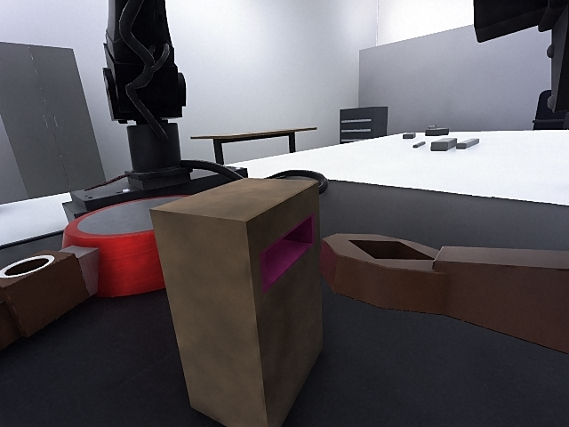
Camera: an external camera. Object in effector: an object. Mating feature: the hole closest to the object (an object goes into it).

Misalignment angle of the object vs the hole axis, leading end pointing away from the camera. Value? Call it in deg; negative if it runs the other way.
+5
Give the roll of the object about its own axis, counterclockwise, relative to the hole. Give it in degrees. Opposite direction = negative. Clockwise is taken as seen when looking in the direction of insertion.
-11
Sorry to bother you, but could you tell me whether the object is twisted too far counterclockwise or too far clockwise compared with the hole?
Clockwise
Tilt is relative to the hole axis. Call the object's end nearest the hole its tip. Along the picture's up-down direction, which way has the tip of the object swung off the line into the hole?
Upward
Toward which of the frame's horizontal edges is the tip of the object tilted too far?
Toward the top edge
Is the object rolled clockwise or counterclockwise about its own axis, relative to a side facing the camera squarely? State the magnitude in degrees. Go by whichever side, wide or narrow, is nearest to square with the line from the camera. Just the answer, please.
Counterclockwise, 18°
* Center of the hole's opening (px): [292, 247]
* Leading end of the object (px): [327, 251]
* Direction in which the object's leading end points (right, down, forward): [-0.82, -0.16, 0.55]
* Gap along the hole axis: 11.9 mm
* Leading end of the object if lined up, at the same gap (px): [326, 252]
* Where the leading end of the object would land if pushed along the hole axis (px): [293, 245]
